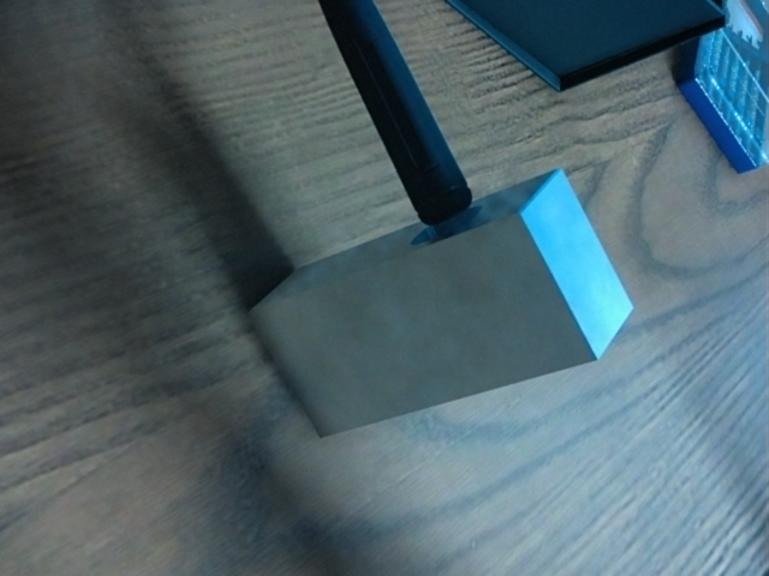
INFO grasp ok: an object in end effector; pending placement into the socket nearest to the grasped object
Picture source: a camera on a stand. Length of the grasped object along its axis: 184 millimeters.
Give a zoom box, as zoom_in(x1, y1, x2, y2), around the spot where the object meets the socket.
zoom_in(310, 50, 580, 320)
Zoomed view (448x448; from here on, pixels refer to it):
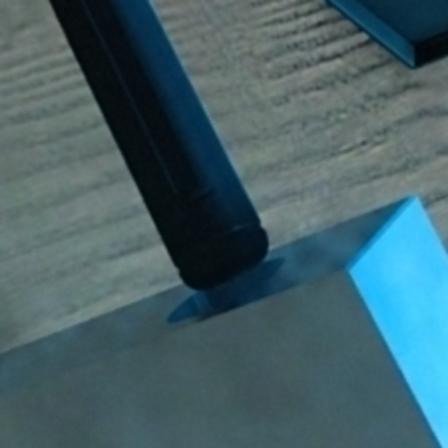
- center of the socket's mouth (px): [225, 290]
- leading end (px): [234, 278]
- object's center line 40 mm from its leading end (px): [130, 67]
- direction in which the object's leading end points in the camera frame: [0.43, 0.89, -0.13]
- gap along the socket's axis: 2 mm
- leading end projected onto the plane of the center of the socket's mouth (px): [240, 289]
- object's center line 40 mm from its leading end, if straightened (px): [119, 65]

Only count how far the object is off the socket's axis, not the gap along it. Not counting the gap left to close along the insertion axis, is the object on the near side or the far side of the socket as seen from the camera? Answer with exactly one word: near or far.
near

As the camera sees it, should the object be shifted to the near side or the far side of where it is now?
the far side

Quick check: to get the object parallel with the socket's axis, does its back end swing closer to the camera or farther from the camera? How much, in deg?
closer, 21 degrees

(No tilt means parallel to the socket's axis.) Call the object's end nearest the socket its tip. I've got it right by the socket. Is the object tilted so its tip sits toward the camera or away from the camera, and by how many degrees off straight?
Tip toward the camera, 21°

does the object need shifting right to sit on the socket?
no

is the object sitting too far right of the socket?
yes
